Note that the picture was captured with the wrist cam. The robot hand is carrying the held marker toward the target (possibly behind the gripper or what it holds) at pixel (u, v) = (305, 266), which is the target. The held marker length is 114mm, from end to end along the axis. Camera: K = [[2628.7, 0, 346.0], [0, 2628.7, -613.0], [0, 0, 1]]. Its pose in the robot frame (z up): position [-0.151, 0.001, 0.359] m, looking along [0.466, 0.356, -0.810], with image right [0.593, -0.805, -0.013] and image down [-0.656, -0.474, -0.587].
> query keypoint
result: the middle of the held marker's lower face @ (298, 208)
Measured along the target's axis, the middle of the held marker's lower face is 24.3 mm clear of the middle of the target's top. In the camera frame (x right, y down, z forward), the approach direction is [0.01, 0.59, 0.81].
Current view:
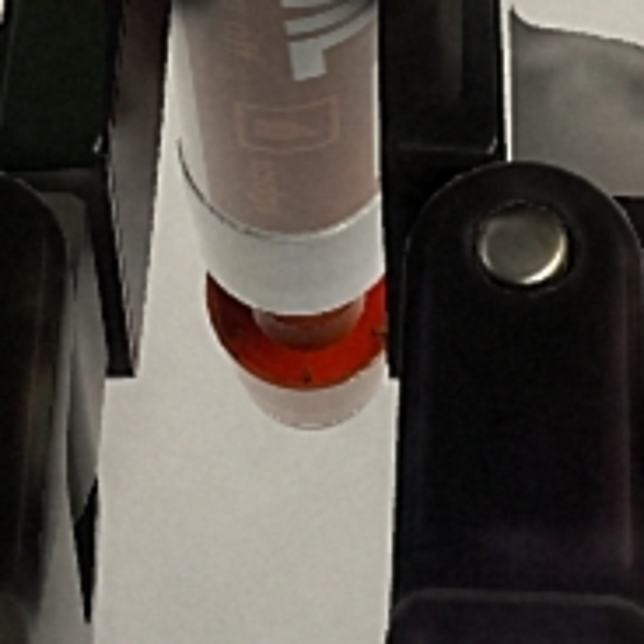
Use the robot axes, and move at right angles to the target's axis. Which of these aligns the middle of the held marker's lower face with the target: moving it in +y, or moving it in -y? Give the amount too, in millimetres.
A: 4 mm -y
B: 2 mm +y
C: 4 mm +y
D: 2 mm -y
B

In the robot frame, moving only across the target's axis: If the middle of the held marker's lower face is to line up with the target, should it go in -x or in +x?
+x

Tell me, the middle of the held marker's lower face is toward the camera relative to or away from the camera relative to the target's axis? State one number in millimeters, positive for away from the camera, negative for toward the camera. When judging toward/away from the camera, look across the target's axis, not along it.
-3

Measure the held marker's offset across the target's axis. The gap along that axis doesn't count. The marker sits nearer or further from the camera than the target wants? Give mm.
Nearer, 3 mm.

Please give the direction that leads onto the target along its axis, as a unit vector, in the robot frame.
[0.00, 0.00, -1.00]

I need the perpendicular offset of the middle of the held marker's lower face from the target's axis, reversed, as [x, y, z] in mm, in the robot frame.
[2.3, 1.8, 0.0]

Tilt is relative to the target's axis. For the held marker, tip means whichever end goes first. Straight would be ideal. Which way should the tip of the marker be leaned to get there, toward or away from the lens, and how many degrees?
Away from the lens, 2.6°

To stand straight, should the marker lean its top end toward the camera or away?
toward
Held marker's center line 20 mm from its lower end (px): (290, 110)
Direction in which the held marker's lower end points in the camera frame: [0.02, 0.62, 0.78]
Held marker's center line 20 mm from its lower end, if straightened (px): (291, 121)
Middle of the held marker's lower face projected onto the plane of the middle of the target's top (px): (305, 298)
